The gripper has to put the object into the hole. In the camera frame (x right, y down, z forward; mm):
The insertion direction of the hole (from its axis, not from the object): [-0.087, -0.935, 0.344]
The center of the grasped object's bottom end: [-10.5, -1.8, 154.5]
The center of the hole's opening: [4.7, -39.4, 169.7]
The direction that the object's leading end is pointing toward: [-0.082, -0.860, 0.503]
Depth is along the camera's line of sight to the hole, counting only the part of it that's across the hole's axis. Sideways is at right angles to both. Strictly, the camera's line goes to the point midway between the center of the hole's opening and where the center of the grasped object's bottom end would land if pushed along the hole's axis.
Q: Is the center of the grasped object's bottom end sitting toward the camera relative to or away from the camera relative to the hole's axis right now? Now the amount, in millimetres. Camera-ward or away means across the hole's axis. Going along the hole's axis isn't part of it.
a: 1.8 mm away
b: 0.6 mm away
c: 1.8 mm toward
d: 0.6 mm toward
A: c
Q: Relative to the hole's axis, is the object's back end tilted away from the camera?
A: no
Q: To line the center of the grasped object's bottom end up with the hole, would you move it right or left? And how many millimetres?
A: right, 18.6 mm
